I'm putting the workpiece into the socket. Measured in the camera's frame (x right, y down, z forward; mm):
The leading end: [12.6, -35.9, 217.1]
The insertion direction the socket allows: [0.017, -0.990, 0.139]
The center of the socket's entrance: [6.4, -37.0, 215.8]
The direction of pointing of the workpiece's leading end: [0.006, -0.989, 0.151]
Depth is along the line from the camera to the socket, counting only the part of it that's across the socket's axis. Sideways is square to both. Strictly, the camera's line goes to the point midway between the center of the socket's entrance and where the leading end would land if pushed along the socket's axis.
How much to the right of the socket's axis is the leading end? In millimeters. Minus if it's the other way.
+6.1

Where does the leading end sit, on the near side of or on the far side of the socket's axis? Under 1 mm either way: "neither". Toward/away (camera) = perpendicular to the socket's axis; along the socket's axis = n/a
far side

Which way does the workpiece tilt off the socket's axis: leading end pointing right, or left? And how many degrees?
1° left

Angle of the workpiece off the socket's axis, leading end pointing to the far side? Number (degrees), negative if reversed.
+1
